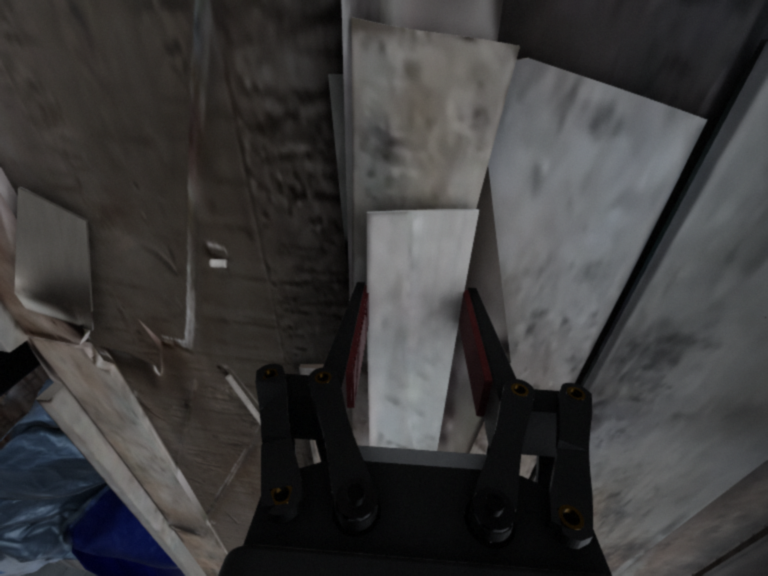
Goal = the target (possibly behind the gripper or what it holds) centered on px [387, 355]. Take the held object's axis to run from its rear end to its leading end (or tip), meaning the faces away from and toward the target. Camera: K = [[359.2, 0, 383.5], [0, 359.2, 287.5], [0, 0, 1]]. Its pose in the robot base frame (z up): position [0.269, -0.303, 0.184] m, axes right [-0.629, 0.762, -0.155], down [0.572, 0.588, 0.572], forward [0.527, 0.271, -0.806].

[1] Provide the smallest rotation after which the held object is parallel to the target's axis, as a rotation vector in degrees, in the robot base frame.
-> [5, 12, 0]

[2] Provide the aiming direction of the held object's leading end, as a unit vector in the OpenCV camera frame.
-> [-0.05, -0.48, 0.87]

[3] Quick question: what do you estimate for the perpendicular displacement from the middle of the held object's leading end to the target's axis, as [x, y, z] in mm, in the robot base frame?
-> [9.7, -13.0, 0.0]

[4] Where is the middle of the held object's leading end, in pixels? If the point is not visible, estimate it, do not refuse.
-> [408, 380]

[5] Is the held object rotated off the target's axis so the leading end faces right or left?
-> Left

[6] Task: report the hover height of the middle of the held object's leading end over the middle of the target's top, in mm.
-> 18.6 mm

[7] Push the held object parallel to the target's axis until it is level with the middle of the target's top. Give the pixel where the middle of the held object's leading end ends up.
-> [411, 359]

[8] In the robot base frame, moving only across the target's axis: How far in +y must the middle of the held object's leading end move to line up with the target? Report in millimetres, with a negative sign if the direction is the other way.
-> -13.0

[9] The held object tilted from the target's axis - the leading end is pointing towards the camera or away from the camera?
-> Away

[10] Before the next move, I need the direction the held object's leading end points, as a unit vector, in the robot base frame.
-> [0.22, -0.09, -0.97]

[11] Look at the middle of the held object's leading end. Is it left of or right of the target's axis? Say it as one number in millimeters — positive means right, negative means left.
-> 16.2

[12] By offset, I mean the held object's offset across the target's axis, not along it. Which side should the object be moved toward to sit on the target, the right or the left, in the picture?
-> left
